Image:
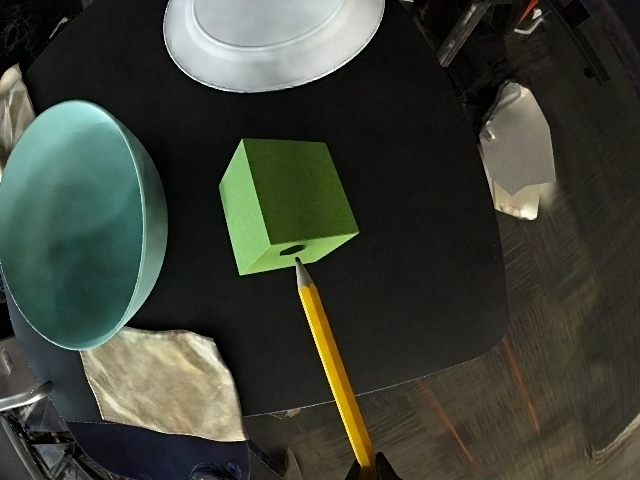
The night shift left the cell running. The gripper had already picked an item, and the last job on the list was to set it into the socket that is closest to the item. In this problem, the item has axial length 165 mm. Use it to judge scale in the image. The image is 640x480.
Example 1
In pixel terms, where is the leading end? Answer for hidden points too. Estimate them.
[296, 257]
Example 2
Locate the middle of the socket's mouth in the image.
[293, 250]
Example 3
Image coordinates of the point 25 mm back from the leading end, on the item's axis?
[314, 311]
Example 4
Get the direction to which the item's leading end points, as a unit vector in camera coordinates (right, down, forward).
[-0.32, -0.89, 0.34]
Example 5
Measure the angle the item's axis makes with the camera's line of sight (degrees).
71.8
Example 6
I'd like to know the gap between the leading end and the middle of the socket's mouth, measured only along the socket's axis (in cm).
0.4
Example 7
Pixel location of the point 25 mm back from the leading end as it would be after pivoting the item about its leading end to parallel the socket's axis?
[314, 312]
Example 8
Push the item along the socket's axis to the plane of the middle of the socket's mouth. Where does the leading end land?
[293, 248]
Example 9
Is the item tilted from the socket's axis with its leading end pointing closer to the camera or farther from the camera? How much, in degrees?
5.5° farther
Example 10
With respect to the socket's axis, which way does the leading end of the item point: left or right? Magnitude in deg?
0.7° left
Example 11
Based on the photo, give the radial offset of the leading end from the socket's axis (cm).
0.3
